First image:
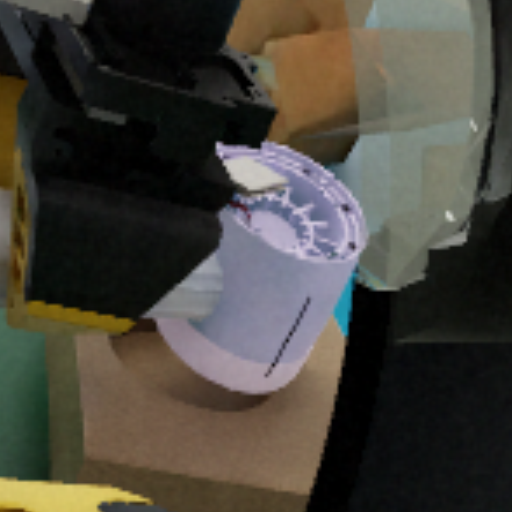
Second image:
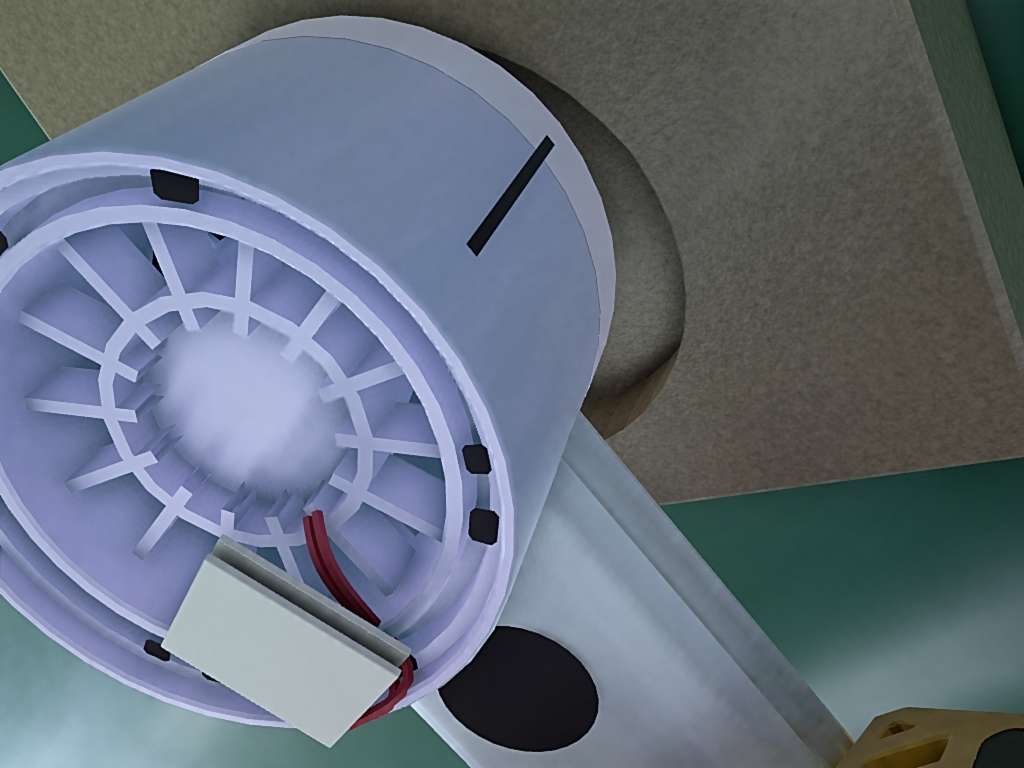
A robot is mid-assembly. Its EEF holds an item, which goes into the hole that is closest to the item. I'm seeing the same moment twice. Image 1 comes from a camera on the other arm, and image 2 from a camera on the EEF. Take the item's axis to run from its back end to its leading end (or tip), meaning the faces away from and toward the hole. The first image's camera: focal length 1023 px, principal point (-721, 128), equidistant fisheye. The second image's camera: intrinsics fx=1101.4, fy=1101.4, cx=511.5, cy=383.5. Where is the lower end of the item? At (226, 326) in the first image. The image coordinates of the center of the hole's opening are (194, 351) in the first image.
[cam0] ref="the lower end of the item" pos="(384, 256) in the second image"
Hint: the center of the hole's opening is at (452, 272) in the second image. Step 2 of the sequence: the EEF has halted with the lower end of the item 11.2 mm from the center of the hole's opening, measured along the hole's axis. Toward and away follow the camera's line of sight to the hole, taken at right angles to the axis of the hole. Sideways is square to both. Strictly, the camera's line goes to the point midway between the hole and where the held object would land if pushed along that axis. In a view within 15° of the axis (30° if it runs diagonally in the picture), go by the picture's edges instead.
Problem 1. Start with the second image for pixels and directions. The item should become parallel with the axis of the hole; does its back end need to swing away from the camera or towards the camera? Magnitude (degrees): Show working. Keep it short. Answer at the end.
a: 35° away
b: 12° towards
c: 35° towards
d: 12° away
If it were straight, the item would be seen about 43° from end-on
It's seen about 31° from end-on
Its back end leans 43 - 31 = 12° towards the camera, so its leading end points away from the camera
Answer: d

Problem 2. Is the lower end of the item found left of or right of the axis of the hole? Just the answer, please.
left

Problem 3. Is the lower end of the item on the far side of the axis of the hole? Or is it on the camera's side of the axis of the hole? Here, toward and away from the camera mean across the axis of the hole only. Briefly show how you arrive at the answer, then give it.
The second image: leading end at (384, 256), hole at (452, 272)
The first image: leading end at (226, 326), hole at (194, 351)
Let g be the gap along the axis, d the offset away from the second image's camera, and s the offset to the right in the second image
s ≈ -8.6 mm
In the second image it looks 4.3 mm out along the axis: 0.65 g + 0.76 d + 0.03 s = 4.3
In the first image it looks 8.7 mm across the axis (right is positive): -0.71 d - 0.71 s = 8.7
Solving: g = 11.3 mm, d = -3.7 mm
Answer: camera's side
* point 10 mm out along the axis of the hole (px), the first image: (203, 326)
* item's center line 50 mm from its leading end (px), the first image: (283, 206)
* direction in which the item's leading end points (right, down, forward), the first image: [0.15, 0.84, 0.53]
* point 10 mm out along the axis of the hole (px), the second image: (423, 308)
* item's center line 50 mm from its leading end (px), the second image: (207, 457)
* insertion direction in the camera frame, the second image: [0.38, -0.58, 0.72]
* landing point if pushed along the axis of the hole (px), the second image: (420, 217)
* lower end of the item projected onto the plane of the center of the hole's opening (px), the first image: (216, 355)

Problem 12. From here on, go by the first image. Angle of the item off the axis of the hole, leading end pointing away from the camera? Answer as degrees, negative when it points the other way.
9

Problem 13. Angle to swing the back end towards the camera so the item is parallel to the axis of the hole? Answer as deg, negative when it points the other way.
-9
